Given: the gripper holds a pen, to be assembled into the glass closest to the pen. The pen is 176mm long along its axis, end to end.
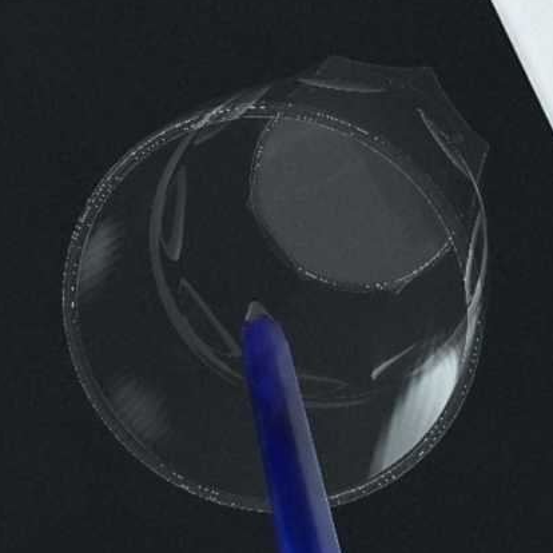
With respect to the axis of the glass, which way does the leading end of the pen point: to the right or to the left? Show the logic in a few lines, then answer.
Leading end at (253, 298)
50 mm back along its center line: (281, 424)
If it were straight, that would be at (184, 389)
The difference has a component of 95.2 px to the right
At about 6.39 px/mm, that's 95.2 / 6.39 = 14.9 mm
Its back end leans asin(14.9 / 50) = 17° that way, so its leading end points to the left
Answer: Left
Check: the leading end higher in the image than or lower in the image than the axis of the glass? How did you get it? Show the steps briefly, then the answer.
Leading end at (253, 298), glass at (263, 318)
Gap along the axis ≈ 4.2 mm
Pushed straight in, it lands at (258, 291)
Its miss has a component of 25.8 px toward the top of the picture
Scale that way ≈ 5.27 px/mm
Offset = 25.8 / 5.27 = 4.9 mm
Answer: Higher
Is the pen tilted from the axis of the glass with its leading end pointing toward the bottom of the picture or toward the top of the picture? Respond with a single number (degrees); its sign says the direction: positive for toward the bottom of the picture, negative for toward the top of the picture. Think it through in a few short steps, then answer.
Leading end at (253, 298)
50 mm back along its center line: (281, 424)
If it were straight, that would be at (184, 389)
The difference has a component of 30.3 px toward the bottom of the picture
At about 6.08 px/mm, that's 30.3 / 6.08 = 5.0 mm
Its back end leans asin(5.0 / 50) = 6° that way, so its leading end points toward the top of the picture
Answer: -6
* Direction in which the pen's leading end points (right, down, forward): [0.01, -0.50, 0.87]
